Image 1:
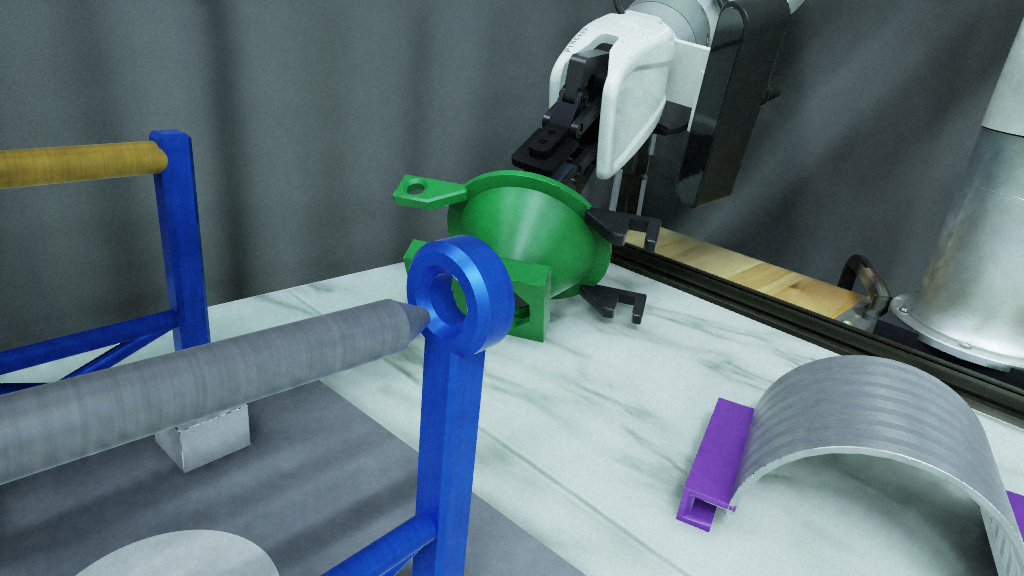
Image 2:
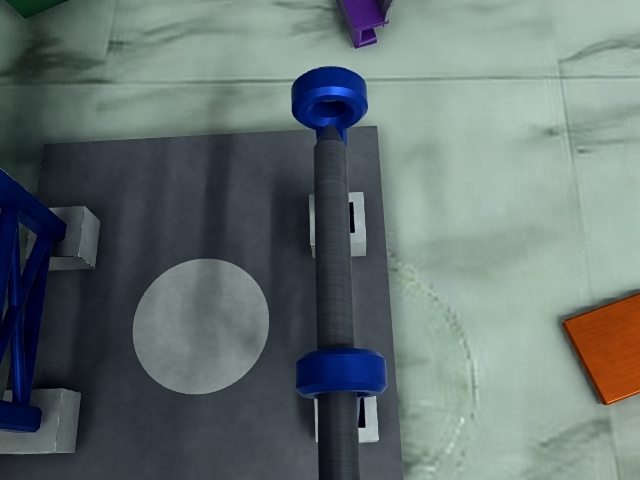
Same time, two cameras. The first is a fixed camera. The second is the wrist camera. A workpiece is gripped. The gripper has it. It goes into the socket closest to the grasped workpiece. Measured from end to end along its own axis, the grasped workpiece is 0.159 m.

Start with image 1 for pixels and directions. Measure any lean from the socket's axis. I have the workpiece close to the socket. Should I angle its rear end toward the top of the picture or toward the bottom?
Bottom
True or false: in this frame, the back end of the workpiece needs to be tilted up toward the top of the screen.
False
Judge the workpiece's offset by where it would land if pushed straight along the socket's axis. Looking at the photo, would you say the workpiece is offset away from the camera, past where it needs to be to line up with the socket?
Yes
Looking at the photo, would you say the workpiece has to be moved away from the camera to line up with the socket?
No
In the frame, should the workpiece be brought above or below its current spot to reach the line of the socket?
Above
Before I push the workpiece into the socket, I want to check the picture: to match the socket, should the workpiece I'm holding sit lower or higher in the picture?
higher
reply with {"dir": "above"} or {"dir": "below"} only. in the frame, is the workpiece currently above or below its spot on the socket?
{"dir": "below"}
